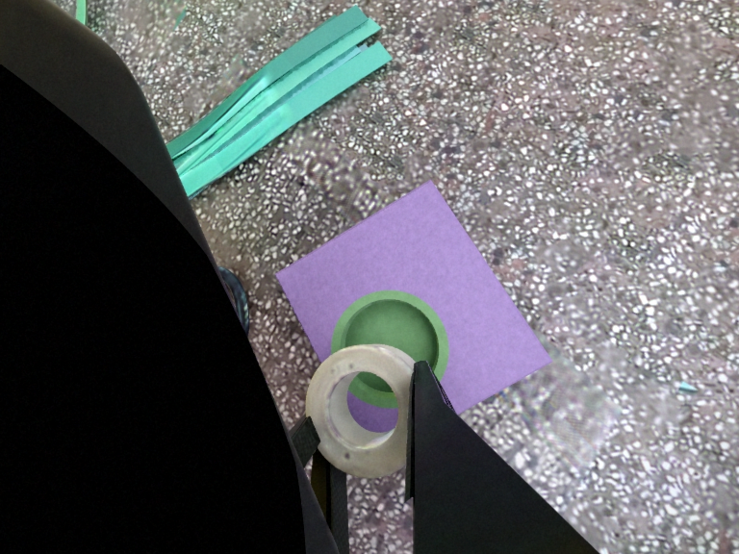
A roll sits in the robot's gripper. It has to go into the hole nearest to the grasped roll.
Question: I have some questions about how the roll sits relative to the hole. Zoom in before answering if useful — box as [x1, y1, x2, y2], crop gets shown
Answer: [240, 204, 590, 554]
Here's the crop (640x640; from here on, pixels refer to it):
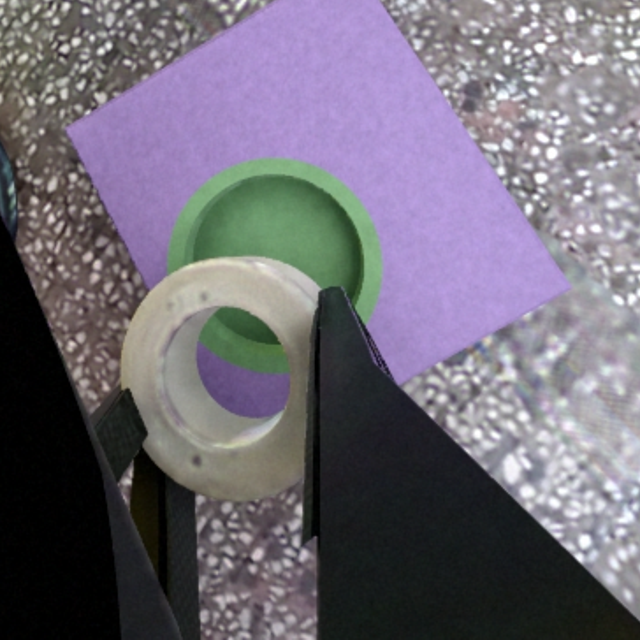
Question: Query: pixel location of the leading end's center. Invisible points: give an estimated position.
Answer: (250, 357)
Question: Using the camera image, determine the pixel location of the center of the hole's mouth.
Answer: (272, 262)
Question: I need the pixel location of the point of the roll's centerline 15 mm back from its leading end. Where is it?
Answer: (228, 372)
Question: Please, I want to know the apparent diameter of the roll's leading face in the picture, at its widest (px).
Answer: 210 px
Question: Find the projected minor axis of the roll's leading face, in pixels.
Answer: 190 px
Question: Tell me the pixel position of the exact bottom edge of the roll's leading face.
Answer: (249, 466)
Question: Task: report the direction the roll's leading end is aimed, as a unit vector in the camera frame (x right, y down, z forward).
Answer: [0.30, 0.19, 0.94]
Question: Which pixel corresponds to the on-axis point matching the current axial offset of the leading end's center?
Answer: (265, 271)
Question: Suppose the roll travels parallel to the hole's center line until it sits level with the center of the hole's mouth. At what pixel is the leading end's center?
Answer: (259, 336)
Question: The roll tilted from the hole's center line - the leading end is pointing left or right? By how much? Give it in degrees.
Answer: Right, 9°
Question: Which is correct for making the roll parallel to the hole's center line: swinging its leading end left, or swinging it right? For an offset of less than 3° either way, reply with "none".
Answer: Left
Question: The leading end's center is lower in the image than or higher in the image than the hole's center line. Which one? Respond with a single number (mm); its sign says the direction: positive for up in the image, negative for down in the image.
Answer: -17.6
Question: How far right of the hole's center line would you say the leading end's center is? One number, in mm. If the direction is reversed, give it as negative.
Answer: -3.2
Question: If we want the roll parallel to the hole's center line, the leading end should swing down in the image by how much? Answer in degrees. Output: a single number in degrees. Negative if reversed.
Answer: -4
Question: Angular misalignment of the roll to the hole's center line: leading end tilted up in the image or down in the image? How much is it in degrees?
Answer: Down, 4°
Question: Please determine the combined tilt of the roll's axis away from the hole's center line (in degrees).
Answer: 10°
